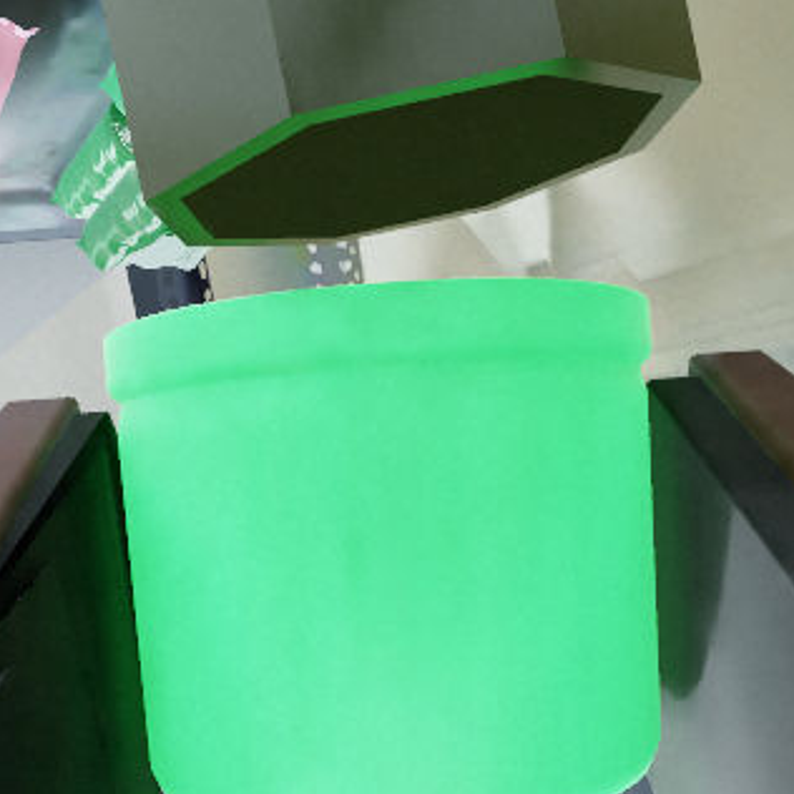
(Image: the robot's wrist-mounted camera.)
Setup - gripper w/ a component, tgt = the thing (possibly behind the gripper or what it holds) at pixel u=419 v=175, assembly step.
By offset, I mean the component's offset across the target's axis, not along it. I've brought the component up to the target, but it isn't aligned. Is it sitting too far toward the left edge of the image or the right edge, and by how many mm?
The left edge, 4 mm

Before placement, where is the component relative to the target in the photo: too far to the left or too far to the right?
It's too far to the left.

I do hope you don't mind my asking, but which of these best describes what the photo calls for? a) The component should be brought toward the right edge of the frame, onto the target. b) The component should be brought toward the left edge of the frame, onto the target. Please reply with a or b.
a

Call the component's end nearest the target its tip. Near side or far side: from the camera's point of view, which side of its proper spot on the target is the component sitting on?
Far side

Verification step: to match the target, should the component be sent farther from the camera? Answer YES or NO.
NO

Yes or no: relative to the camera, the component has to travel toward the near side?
Yes

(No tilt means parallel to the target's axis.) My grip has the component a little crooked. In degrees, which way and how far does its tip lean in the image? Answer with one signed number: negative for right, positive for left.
-8°
